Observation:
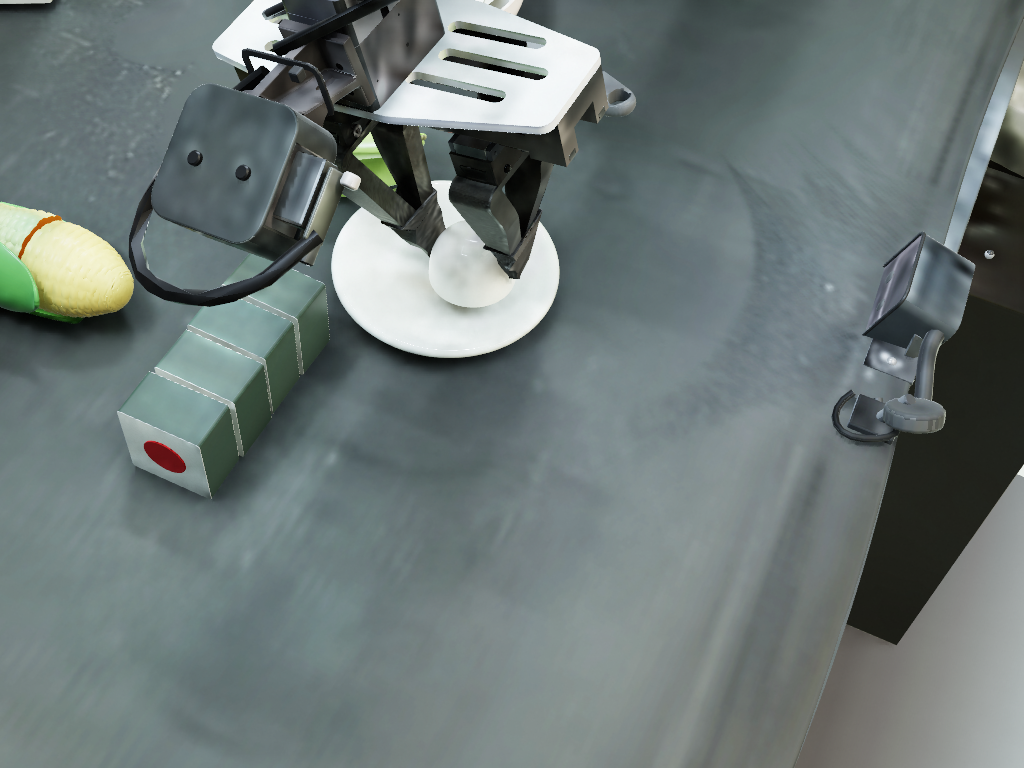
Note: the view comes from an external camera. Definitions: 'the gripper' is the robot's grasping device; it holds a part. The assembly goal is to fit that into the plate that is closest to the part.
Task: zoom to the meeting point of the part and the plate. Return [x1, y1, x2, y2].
[230, 60, 720, 550]
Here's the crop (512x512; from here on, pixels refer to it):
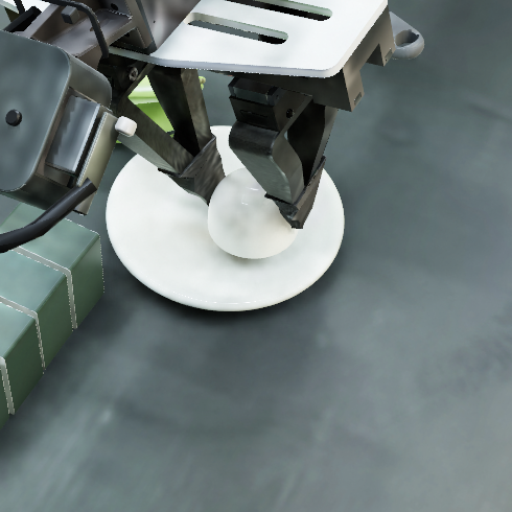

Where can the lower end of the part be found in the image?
(253, 224)

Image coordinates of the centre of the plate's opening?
(226, 212)

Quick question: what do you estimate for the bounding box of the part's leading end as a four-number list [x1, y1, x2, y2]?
[207, 191, 298, 259]

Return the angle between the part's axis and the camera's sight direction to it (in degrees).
41

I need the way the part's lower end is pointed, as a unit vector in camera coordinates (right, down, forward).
[-0.04, 0.60, 0.80]

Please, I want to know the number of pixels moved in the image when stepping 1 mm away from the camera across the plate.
1.8

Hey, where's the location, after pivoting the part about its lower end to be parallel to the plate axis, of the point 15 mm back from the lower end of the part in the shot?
(254, 201)

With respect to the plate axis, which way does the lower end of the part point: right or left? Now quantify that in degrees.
1° right

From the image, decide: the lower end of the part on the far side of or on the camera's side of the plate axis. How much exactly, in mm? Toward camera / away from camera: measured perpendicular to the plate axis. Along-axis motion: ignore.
7.2 mm to the camera's side

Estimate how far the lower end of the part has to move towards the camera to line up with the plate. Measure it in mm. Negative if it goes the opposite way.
-7.2
